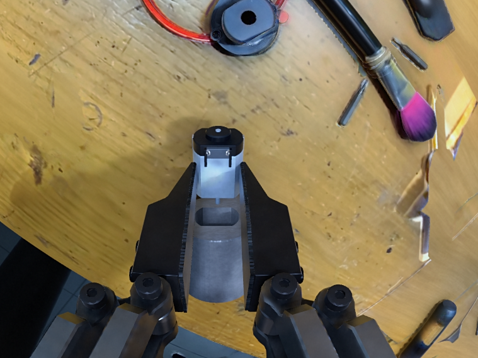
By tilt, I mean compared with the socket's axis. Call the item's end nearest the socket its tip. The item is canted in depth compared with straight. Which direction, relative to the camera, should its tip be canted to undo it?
Toward the camera

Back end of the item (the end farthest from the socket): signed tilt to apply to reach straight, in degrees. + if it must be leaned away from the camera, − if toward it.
8°

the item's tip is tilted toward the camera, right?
no

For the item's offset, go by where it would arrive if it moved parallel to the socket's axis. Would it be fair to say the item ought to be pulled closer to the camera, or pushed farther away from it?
pushed
